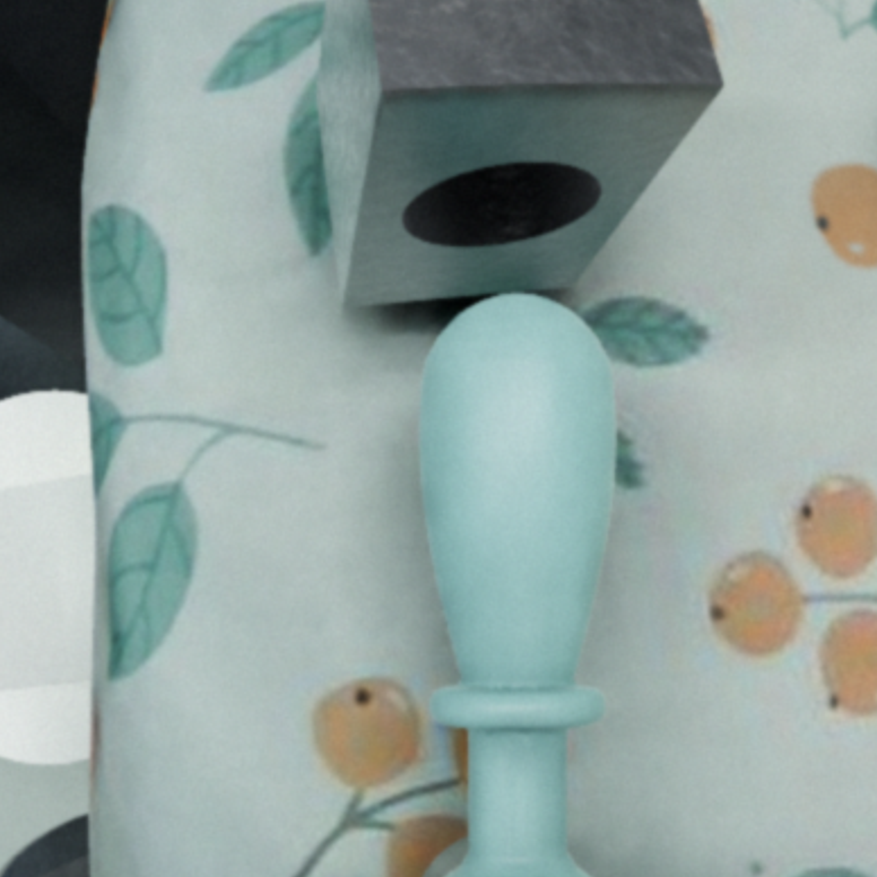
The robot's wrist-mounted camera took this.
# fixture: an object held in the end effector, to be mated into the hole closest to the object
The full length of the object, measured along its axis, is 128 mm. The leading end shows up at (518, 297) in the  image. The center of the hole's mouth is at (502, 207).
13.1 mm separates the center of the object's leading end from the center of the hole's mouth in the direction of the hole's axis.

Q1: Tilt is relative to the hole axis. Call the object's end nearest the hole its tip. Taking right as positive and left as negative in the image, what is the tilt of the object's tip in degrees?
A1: 10°
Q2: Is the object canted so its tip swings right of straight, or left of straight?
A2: Right
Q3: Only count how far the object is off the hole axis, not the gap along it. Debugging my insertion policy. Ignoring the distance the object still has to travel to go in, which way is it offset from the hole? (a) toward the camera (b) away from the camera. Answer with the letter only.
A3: b
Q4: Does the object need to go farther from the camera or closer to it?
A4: Closer to the camera, by 8.7 mm.
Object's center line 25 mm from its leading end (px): (517, 443)
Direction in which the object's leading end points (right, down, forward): [0.01, -0.99, 0.13]
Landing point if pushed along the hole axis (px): (505, 227)
